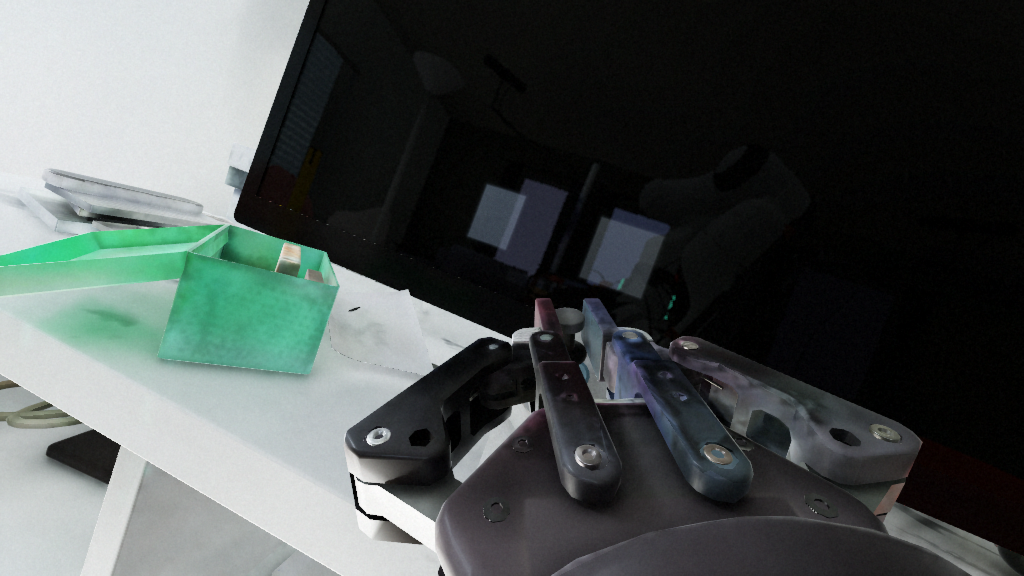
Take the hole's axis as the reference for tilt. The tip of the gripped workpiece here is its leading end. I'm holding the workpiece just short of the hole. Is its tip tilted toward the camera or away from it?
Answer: Toward the camera.
